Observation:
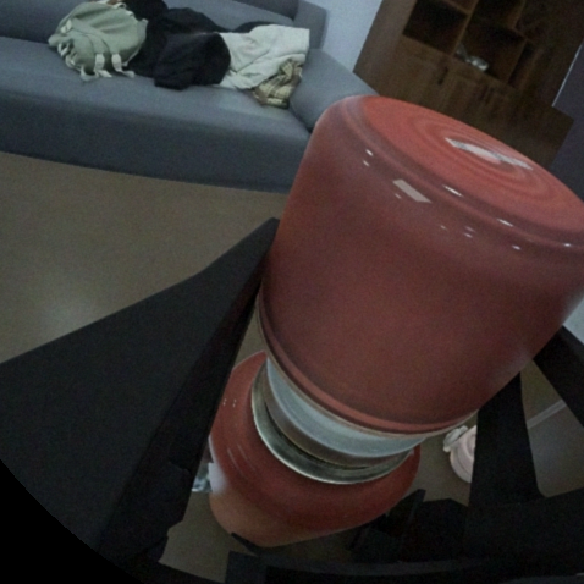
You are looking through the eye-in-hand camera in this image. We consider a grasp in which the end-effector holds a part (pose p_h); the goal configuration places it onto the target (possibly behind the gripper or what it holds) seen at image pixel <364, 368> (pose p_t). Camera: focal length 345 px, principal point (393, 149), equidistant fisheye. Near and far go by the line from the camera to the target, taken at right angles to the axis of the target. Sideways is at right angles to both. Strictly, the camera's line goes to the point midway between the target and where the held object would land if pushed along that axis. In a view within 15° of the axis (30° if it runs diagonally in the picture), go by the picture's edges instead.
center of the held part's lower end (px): (384, 323)
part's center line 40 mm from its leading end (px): (461, 193)
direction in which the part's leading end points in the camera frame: [-0.39, 0.87, 0.30]
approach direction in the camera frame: [-0.39, 0.87, 0.30]
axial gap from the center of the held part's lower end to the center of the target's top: 15.5 mm
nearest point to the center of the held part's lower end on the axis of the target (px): (386, 336)
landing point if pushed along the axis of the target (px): (363, 355)

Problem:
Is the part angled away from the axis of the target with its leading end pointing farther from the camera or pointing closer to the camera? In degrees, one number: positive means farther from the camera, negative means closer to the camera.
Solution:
-0.1

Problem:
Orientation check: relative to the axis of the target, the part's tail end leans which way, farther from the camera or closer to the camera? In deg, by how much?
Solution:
farther, 0.1°

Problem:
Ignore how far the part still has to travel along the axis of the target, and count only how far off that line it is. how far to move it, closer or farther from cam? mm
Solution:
closer, 3.8 mm
